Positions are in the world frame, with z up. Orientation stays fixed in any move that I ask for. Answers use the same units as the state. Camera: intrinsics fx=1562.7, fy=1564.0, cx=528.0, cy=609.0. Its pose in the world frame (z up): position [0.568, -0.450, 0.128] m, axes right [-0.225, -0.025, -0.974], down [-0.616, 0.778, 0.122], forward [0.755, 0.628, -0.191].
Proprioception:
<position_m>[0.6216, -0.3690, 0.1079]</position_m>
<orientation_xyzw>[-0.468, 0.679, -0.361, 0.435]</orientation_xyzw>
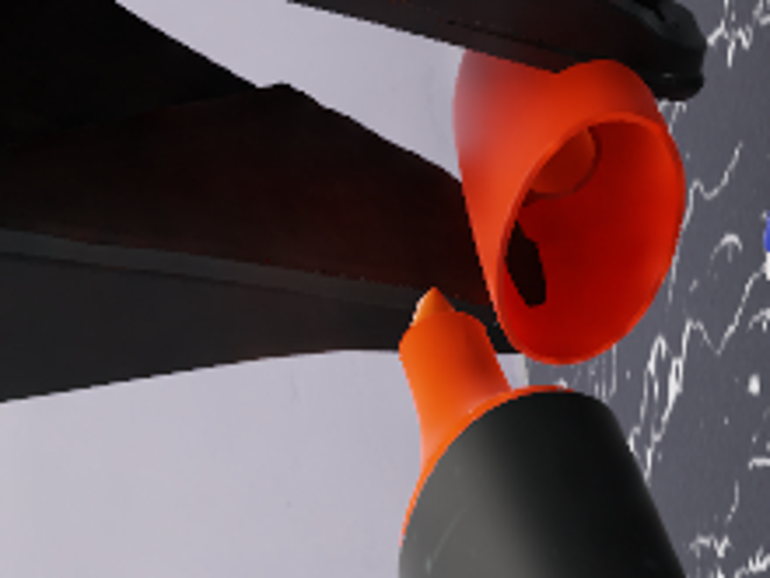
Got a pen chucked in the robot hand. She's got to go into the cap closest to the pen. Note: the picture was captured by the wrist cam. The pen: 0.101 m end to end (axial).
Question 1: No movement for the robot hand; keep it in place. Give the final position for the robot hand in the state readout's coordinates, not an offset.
[0.6216, -0.3690, 0.1079]

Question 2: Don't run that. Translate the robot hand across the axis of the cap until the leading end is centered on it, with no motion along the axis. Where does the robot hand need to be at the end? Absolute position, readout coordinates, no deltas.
[0.6208, -0.3714, 0.0923]
